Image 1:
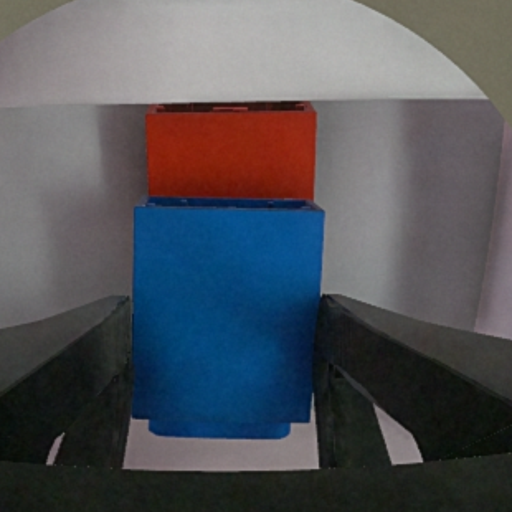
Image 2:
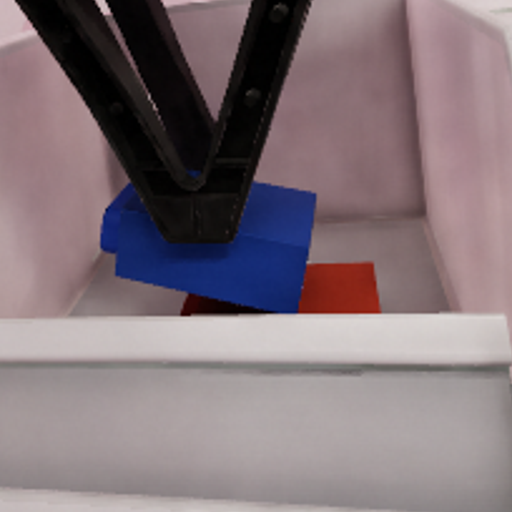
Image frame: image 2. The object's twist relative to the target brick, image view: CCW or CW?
CW
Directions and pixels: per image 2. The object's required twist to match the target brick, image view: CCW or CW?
CCW
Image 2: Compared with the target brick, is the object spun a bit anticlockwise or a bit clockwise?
clockwise
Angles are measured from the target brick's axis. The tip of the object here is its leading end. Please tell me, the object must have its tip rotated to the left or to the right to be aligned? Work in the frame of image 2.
To the right.
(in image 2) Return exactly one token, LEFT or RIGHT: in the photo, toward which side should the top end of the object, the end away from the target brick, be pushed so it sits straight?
LEFT
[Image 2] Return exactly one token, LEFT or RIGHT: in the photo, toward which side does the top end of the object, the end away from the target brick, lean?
RIGHT
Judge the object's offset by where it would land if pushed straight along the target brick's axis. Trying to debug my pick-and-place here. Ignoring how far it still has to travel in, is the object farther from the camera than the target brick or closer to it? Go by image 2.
Farther
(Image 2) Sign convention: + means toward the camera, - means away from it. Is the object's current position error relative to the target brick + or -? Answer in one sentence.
The error is -.
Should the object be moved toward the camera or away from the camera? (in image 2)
toward the camera
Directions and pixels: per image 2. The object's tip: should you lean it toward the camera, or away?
toward
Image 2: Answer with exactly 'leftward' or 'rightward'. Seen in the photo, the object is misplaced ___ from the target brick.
leftward
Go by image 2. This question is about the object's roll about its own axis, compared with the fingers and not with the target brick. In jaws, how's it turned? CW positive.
+1.9°
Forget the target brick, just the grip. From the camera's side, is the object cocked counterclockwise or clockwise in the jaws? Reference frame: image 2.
clockwise
